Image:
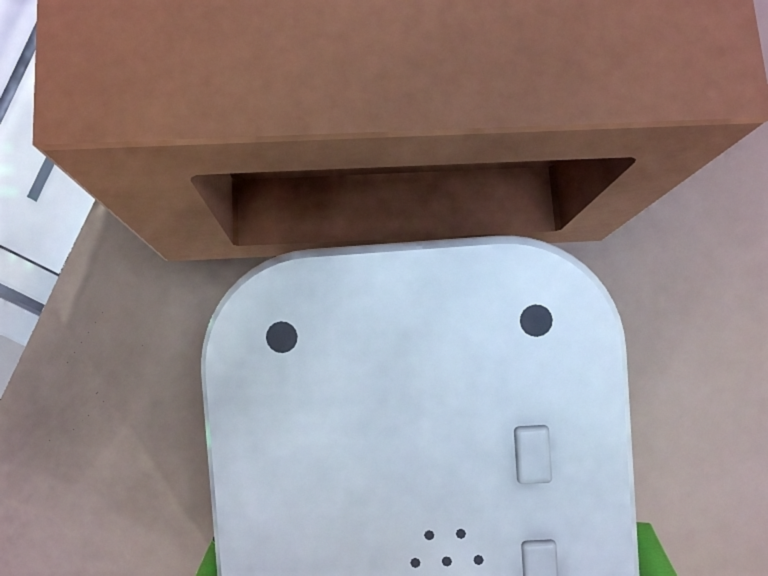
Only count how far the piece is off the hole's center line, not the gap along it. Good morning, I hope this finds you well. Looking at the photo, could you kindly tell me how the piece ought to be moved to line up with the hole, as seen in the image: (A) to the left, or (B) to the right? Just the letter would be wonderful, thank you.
B

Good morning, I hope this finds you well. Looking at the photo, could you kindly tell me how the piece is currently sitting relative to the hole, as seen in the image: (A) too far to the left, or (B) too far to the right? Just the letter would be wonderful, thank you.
A

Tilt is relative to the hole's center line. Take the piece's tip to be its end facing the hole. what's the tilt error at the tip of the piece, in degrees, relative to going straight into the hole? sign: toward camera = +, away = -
+13°

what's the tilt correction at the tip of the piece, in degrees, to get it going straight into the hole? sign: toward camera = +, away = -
-13°

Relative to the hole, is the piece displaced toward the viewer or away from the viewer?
Away from the viewer

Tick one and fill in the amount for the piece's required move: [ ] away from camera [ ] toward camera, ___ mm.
Toward camera, 3.6 mm
